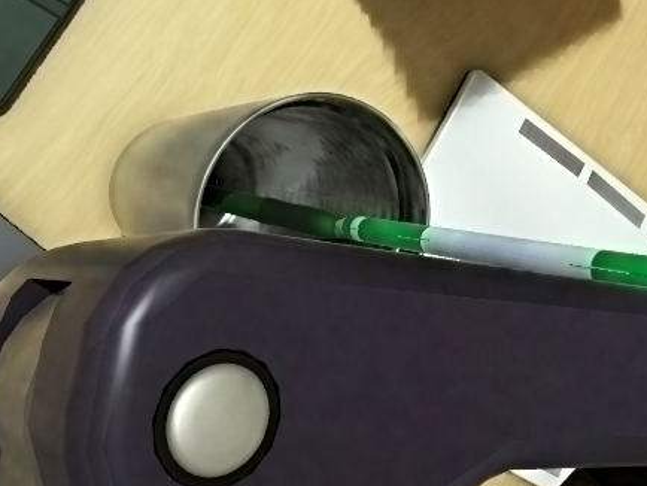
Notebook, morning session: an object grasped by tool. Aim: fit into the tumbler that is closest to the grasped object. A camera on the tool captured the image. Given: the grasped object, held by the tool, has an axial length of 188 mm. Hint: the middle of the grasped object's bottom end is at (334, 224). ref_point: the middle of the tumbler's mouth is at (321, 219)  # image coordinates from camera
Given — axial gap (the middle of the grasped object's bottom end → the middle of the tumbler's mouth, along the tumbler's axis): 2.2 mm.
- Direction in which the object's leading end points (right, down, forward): [-0.55, 0.06, 0.83]
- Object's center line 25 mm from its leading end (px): (373, 230)
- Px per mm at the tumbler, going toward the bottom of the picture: 3.2

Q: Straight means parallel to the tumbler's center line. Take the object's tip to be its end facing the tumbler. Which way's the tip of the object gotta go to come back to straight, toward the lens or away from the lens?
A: Away

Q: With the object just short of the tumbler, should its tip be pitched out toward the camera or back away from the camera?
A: Back away from the camera
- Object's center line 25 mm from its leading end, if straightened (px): (369, 232)

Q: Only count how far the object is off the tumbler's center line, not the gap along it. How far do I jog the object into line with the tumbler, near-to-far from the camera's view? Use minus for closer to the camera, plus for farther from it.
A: -4.0 mm
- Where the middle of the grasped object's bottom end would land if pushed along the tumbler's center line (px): (332, 223)

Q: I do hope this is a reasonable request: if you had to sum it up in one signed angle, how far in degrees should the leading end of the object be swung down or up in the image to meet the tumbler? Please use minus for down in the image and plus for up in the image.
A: +2°

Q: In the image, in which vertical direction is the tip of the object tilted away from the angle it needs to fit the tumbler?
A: Down
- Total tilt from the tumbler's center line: 3°
